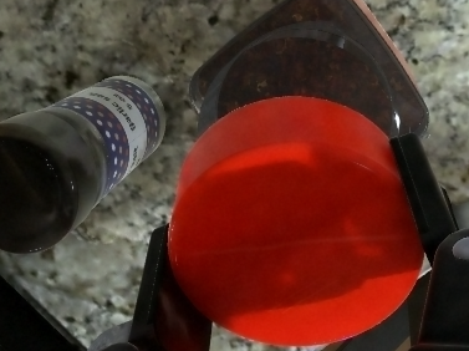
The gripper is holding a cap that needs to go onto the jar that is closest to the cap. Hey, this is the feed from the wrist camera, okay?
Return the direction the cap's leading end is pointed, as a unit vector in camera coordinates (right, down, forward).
[0.03, -0.49, 0.87]
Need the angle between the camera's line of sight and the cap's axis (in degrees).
34
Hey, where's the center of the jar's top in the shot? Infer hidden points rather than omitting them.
(295, 138)
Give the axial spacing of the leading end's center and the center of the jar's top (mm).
8.3
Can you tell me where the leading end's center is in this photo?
(292, 198)
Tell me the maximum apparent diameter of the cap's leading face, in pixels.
229
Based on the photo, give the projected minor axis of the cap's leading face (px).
190
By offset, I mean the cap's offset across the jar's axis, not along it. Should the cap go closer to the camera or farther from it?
Closer
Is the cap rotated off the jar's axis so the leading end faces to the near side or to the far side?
Near side
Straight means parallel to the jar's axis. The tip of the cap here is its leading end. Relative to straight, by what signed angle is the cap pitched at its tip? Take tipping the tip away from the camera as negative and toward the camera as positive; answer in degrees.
+11°
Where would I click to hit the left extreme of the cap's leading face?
(178, 174)
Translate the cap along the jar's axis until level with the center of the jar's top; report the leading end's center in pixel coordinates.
(295, 187)
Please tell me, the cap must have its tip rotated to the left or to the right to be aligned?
To the right.
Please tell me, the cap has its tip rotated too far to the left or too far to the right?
Too far to the left.
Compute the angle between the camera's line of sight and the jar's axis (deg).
16
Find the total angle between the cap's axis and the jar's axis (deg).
15
